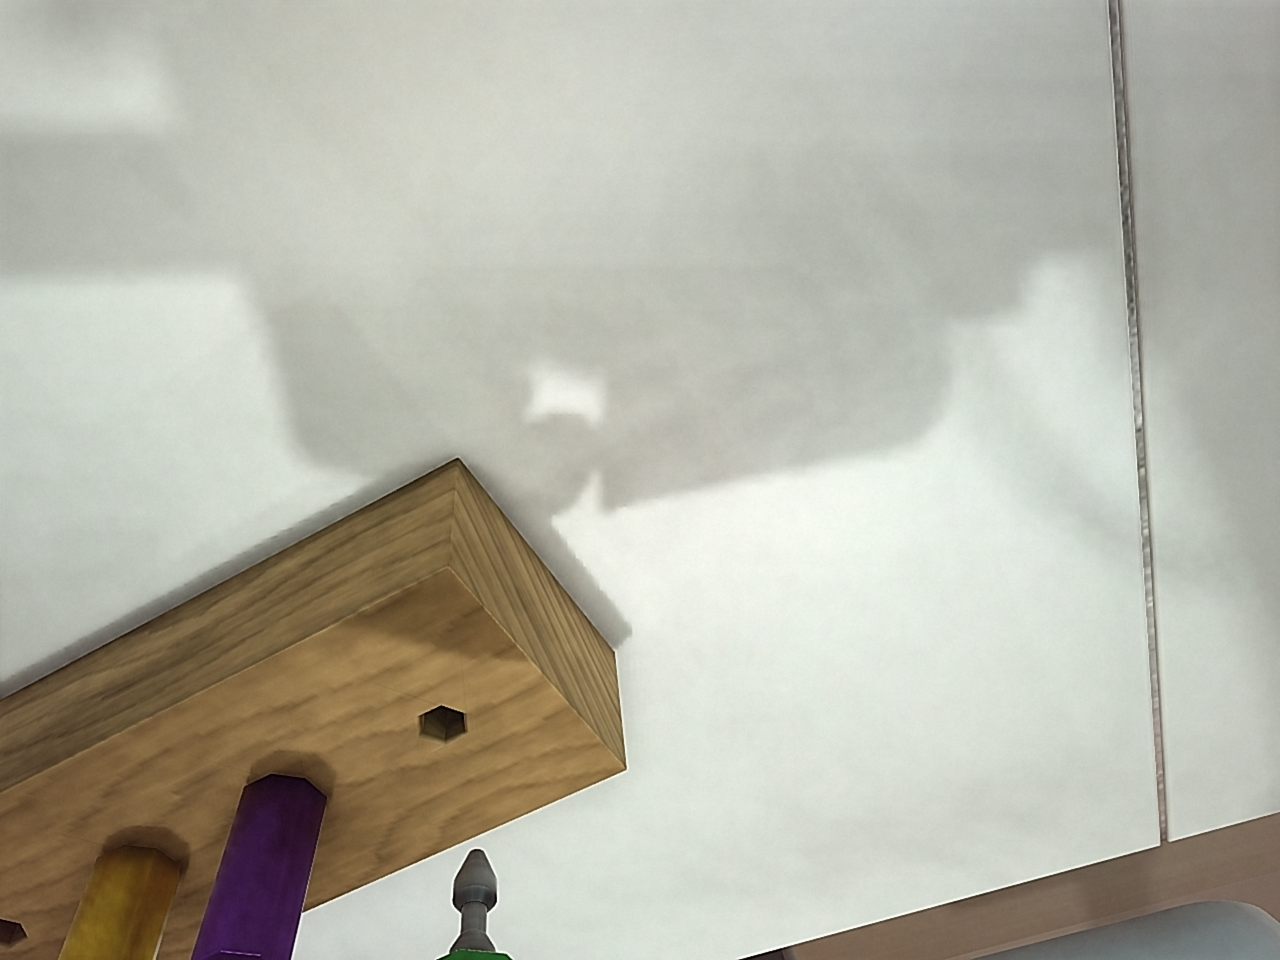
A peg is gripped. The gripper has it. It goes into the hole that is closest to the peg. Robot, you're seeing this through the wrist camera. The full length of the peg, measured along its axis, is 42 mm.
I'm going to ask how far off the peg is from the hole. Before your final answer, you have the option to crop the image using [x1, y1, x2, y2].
[250, 460, 750, 960]
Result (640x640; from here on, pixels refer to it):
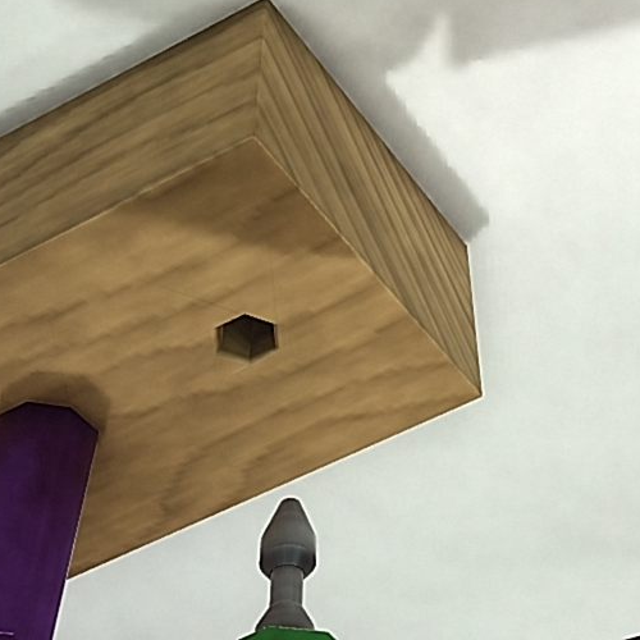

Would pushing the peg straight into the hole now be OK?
Not yet. Swing the peg's back end 5 degrees further from the camera, pivoting on its leading end. Shift the peg 4.9 mm to the left and 8.7 mm further from the camera. Then push it straight in.

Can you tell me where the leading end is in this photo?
(290, 502)

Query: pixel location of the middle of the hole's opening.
(246, 339)

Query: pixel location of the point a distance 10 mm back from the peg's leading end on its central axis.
(286, 604)

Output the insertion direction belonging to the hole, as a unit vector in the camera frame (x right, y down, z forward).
[-0.09, -0.56, 0.82]

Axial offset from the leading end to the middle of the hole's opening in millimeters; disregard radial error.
26.1 mm

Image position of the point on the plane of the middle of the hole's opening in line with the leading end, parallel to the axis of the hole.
(299, 281)

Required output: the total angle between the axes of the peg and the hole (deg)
5 degrees
